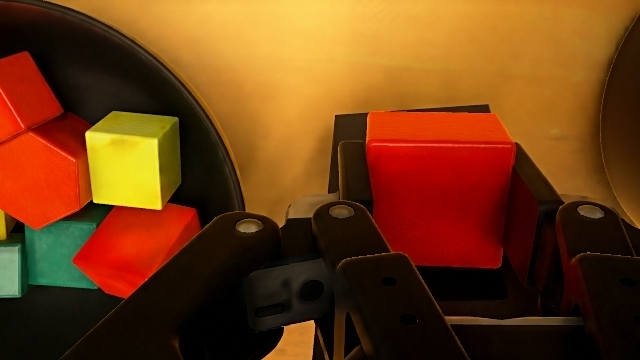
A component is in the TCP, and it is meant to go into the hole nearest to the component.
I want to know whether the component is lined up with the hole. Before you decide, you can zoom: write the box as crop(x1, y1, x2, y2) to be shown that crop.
crop(310, 30, 640, 360)
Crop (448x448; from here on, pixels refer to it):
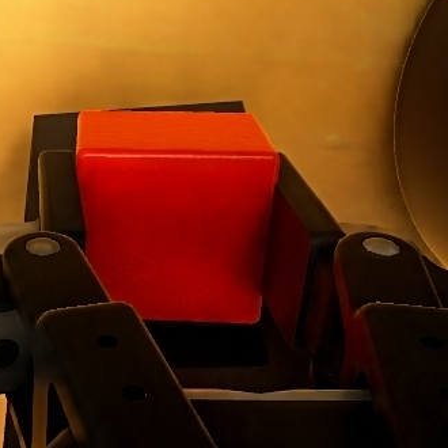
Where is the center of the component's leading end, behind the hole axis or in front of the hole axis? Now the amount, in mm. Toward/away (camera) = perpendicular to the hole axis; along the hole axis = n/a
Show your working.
Leading end at (160, 290), hole at (158, 312)
Gap along the axis ≈ 6.8 mm
Pushed straight in, it lands at (160, 313)
Its miss has a component of 0.8 px toward the viewer
Scale that way ≈ 3.43 px/mm
Offset = 0.8 / 3.43 = 0.2 mm
Final answer: In front, 0.2 mm
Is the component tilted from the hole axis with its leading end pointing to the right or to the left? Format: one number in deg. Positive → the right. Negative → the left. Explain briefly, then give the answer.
Leading end at (160, 290)
30 mm back along its center line: (170, 155)
If it were straight, that would be at (157, 176)
The difference has a component of 13.0 px to the right
At about 5.35 px/mm, that's 13.0 / 5.35 = 2.4 mm
Its back end leans asin(2.4 / 30) = 5° that way, so its leading end points to the left
Final answer: -5
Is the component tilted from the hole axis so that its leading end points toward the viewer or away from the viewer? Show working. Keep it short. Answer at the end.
Leading end at (160, 290)
30 mm back along its center line: (170, 155)
If it were straight, that would be at (157, 176)
The difference has a component of 25.7 px away from the viewer
At about 3.14 px/mm, that's 25.7 / 3.14 = 8.2 mm
Its back end leans asin(8.2 / 30) = 16° that way, so its leading end points toward the viewer
Final answer: Toward
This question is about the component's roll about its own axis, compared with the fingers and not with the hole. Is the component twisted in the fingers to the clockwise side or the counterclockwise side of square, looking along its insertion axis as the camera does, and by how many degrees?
the clockwise side, 4 degrees
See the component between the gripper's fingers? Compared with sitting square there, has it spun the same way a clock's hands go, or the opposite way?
It has spun the same way as a clock's hands, by 4°.
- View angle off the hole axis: 43°
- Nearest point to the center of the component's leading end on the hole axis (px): (157, 290)
